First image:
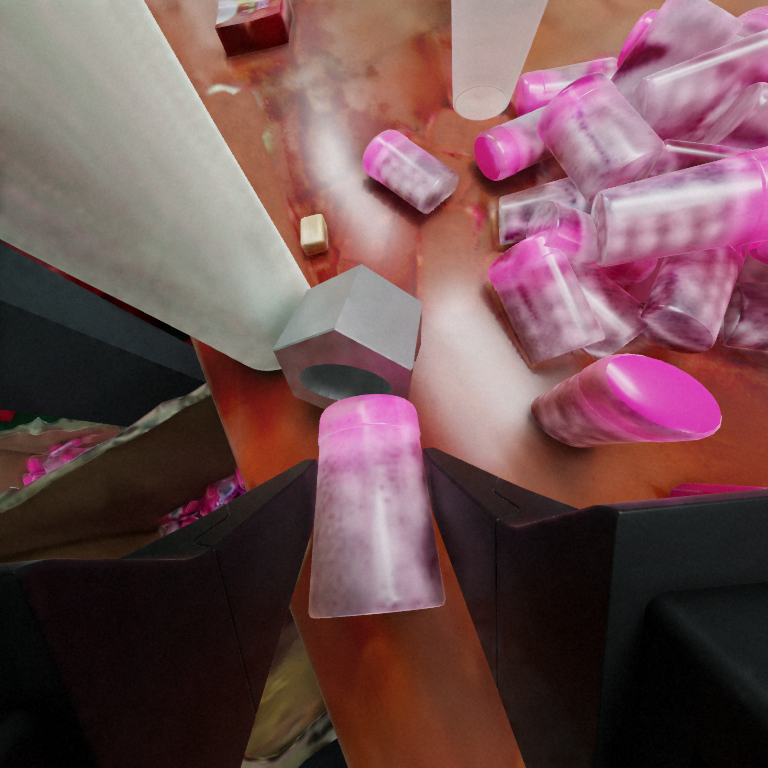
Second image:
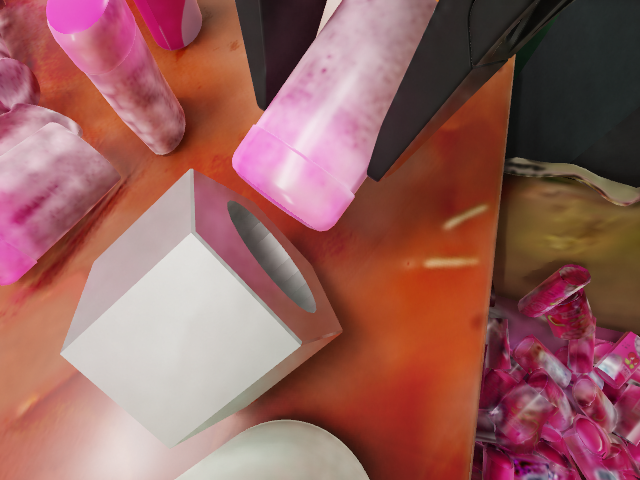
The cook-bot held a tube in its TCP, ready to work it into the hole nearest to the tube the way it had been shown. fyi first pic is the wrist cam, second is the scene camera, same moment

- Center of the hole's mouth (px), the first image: [344, 385]
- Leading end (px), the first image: [368, 406]
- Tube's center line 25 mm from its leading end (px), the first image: [370, 468]
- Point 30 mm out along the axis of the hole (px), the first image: [323, 451]
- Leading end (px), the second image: [273, 202]
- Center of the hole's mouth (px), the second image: [272, 253]
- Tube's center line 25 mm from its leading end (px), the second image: [324, 130]
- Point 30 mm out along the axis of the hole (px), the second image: [354, 182]
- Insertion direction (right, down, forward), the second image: [-0.76, 0.64, 0.15]
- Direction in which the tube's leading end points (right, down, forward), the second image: [-0.59, 0.81, 0.07]
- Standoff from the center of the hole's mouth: 9.1 mm
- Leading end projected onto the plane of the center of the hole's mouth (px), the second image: [250, 222]
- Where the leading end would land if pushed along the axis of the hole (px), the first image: [372, 388]
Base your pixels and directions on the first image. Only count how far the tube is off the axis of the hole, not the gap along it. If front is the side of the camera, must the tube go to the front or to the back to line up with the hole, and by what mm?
To the back, 3.0 mm.
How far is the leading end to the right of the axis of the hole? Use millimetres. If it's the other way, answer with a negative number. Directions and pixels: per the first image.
11.6
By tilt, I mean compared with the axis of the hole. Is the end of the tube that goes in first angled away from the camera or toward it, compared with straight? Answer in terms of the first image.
away
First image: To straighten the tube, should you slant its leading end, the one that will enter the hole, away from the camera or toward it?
toward
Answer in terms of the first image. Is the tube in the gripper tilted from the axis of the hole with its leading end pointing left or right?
Left
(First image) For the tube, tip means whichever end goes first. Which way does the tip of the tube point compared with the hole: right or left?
Left
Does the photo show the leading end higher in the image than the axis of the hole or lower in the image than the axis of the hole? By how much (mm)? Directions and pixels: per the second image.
Higher, 10.7 mm
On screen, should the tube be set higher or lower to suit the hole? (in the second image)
lower
